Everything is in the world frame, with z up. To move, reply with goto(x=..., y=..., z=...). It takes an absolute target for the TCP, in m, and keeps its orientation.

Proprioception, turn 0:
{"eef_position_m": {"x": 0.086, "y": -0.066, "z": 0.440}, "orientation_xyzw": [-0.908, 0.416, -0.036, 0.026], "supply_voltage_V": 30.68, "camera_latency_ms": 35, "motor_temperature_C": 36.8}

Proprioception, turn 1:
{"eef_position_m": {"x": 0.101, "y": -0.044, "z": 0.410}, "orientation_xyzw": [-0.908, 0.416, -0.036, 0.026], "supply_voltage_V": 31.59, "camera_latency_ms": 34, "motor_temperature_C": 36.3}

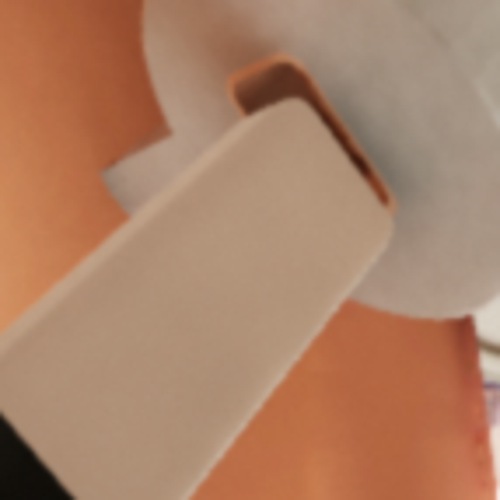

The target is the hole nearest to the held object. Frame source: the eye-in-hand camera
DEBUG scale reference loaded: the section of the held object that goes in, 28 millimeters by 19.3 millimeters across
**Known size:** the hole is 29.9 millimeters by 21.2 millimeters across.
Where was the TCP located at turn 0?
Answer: {"x": 0.086, "y": -0.066, "z": 0.440}
